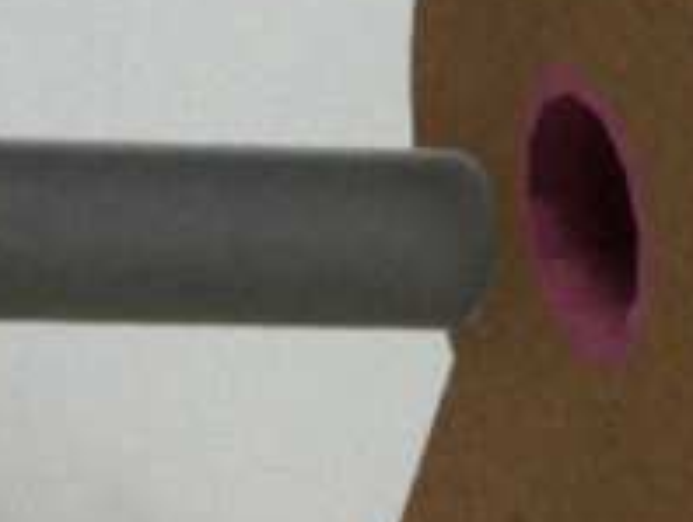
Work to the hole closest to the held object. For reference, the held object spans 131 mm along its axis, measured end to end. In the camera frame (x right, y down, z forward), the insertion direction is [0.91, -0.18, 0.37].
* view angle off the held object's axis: 69°
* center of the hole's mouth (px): (582, 217)
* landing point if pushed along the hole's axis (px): (583, 220)
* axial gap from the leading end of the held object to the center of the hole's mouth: 7.4 mm
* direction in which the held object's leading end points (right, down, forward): [0.94, 0.01, 0.33]
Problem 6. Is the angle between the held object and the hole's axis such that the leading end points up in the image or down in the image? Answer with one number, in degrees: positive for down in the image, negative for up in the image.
11
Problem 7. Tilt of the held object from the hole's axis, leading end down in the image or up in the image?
down
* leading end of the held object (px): (474, 241)
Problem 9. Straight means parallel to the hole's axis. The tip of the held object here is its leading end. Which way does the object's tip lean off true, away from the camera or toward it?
Toward
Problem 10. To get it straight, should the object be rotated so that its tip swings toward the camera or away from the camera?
Away from the camera
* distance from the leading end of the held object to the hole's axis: 0.3 mm
